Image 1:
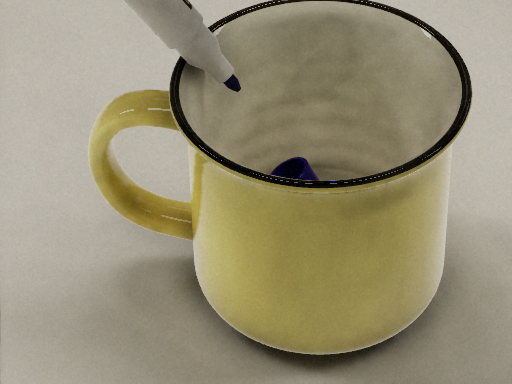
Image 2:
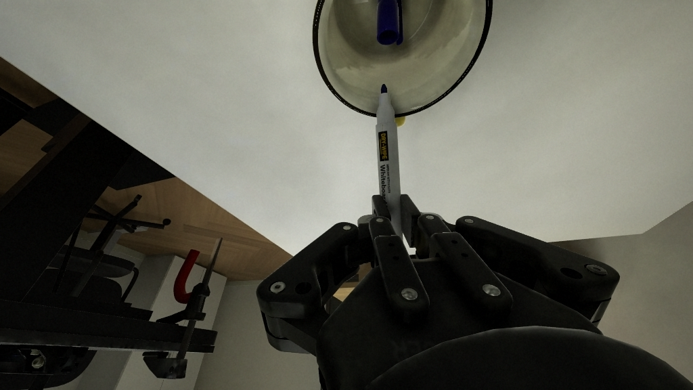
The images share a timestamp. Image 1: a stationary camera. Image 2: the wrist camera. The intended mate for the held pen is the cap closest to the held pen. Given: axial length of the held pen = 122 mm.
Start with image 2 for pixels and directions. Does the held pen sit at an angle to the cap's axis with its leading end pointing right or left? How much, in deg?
left, 3°
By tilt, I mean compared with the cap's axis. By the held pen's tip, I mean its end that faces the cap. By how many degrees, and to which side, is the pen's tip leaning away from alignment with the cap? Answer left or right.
3 degrees, left
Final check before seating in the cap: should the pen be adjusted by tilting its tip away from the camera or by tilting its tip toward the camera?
It should be adjusted by tilting its tip 8° away from the camera.
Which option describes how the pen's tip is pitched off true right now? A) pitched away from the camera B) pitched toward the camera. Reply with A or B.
B
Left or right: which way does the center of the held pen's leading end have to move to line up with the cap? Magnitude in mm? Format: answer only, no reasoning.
right, 3.3 mm
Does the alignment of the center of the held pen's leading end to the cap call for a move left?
no
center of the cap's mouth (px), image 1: [287, 172]
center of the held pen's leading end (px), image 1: [239, 90]
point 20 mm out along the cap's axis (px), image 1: [259, 129]
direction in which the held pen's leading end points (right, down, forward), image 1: [0.61, 0.63, 0.47]
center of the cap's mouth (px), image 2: [387, 37]
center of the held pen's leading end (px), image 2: [383, 83]
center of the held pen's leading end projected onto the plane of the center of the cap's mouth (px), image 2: [383, 37]
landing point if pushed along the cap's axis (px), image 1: [289, 166]
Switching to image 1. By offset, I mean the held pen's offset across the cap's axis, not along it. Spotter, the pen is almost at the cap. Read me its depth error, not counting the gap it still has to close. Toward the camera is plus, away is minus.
-2.8 mm
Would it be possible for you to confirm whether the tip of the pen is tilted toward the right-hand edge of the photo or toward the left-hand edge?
It is tilted toward the right-hand edge.
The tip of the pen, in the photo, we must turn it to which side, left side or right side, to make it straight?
left
